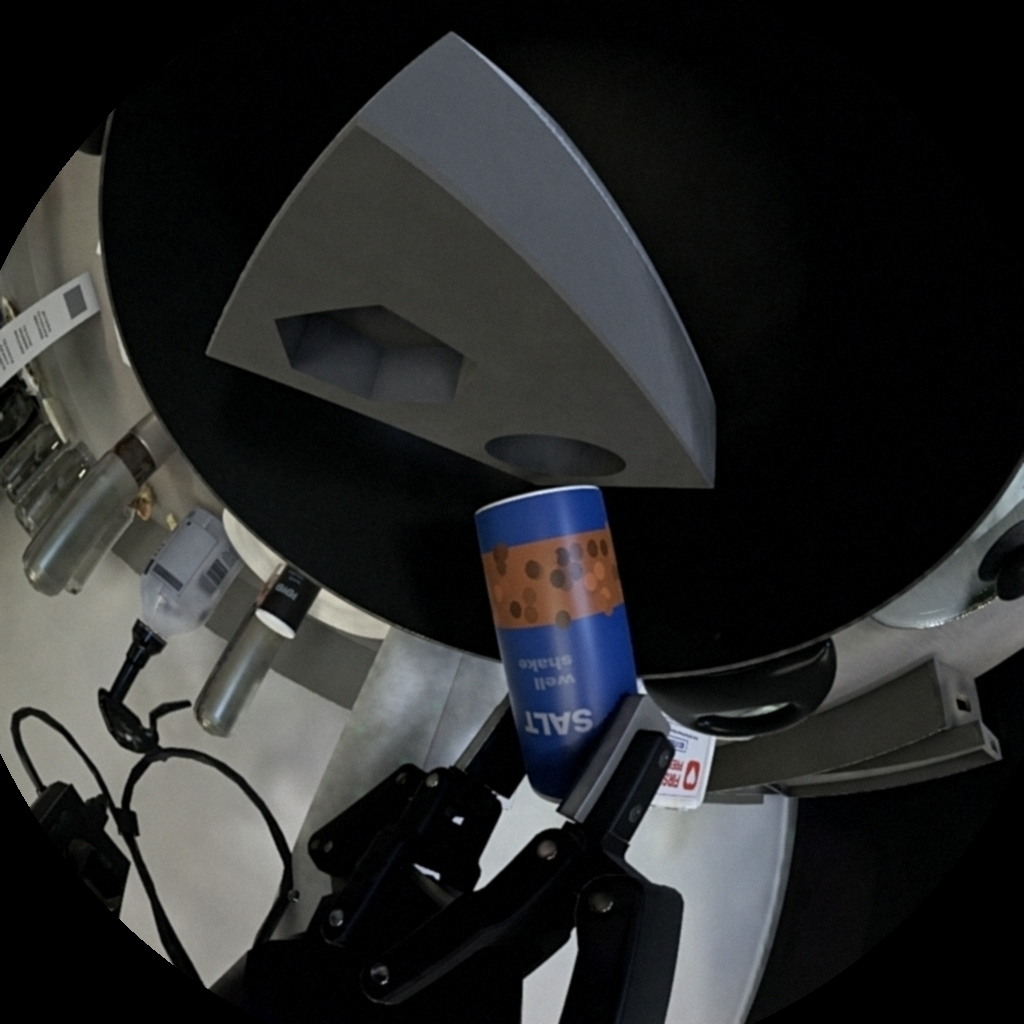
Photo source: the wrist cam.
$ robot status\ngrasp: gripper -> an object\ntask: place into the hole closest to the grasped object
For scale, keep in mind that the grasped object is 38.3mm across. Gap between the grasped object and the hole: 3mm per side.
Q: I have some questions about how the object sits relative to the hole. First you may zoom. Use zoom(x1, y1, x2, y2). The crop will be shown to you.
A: zoom(340, 390, 830, 880)
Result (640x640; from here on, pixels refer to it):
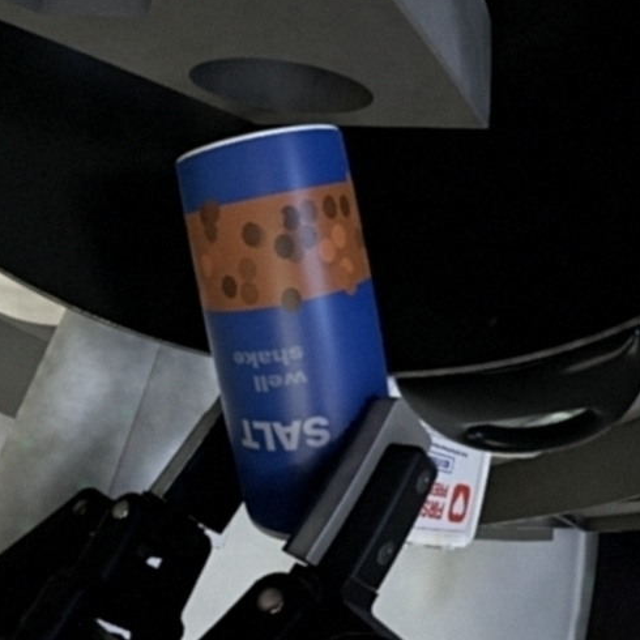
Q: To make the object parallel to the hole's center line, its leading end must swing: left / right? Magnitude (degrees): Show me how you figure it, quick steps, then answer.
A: Leading end at [257, 146]
50 mm back along its center line: [299, 359]
If it were straight, that would be at [224, 361]
The difference has a component of 73.7 px right
At about 4.37 px/mm, that's 73.7 / 4.37 = 16.9 mm
Its back end leans asin(16.9 / 50) = 20° that way, so its leading end points left
So: 20° right
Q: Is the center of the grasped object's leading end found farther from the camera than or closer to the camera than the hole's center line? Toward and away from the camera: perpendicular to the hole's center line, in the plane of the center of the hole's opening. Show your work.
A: Leading end at [257, 146], hole at [280, 89]
Gap along the axis ≈ 14.7 mm
Pushed straight in, it lands at [266, 84]
Its miss has a component of 3.0 px closer to the camera
Scale that way ≈ 1.12 px/mm
Offset = 3.0 / 1.12 = 2.7 mm
So: Closer
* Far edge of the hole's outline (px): [276, 110]
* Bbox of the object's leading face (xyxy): [174, 123, 340, 165]
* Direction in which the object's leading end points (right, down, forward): [-0.19, -0.97, 0.14]
